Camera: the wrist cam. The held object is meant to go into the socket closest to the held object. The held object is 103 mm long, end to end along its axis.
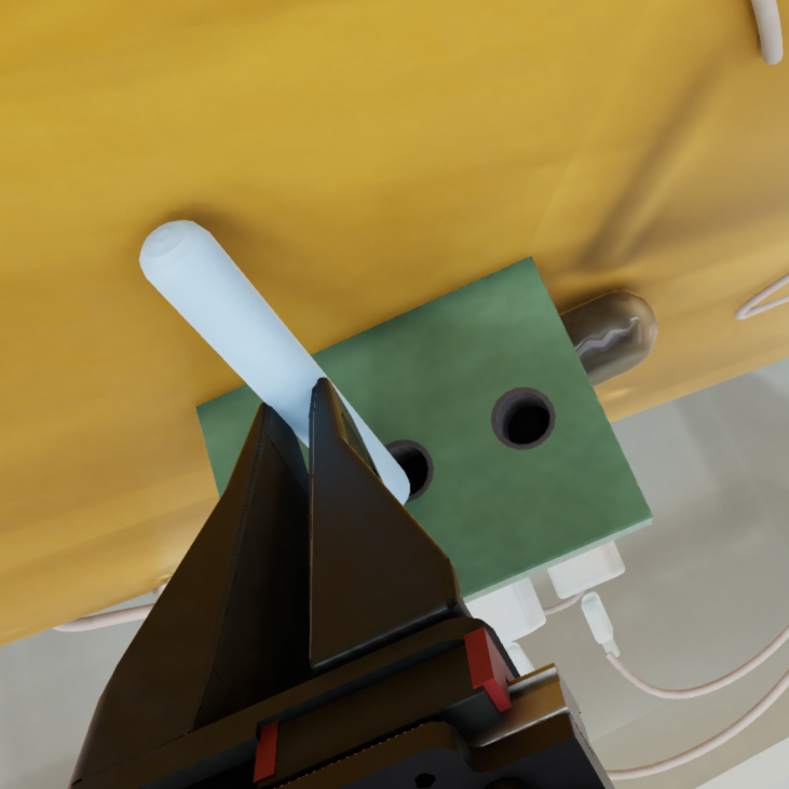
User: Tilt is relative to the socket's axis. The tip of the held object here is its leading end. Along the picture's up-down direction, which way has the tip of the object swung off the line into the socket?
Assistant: Downward
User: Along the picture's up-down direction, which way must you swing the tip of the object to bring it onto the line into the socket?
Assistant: Upward
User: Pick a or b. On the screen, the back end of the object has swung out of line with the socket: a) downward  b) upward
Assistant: b
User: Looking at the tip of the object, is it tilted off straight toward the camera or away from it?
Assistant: Toward
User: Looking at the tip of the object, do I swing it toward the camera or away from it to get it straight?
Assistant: Away
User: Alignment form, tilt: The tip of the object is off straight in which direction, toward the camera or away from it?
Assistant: The tip is off straight by 15.1° toward the camera.
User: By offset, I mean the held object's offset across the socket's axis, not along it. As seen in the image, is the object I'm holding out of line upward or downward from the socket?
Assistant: downward
